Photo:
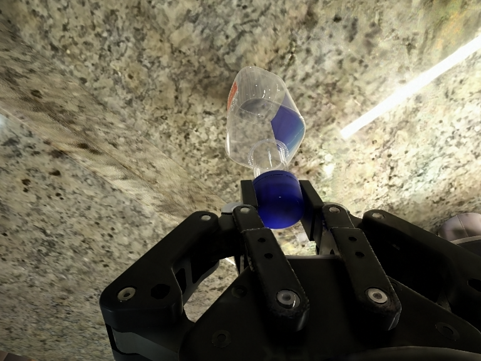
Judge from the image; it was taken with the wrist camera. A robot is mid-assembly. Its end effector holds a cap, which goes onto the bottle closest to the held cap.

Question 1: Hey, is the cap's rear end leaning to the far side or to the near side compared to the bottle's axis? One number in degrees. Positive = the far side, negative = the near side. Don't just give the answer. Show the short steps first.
Leading end at [274, 188]
20 mm back along its center line: [278, 212]
If it were straight, that would be at [278, 209]
The difference has a component of 3.4 px to the far side
At about 1.28 px/mm, that's 3.4 / 1.28 = 2.7 mm
Its rear end leans asin(2.7 / 20) = 8° that way, so its leading end points to the near side
Answer: 8

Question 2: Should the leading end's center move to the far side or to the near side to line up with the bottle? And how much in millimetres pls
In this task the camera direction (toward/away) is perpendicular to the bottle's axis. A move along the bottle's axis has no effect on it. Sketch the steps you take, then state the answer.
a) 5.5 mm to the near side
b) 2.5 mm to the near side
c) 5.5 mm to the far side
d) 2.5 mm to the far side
Leading end at [274, 188], bottle at [271, 172]
Gap along the axis ≈ 26.2 mm
Pushed straight on, it lands at [270, 165]
Its miss has a component of 6.3 px to the near side
Scale that way ≈ 1.15 px/mm
Offset = 6.3 / 1.15 = 5.5 mm
Answer: c
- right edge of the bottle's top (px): [288, 168]
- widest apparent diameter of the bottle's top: 35 px
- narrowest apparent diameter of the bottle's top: 28 px
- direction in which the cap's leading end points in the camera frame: [-0.03, -0.69, 0.72]
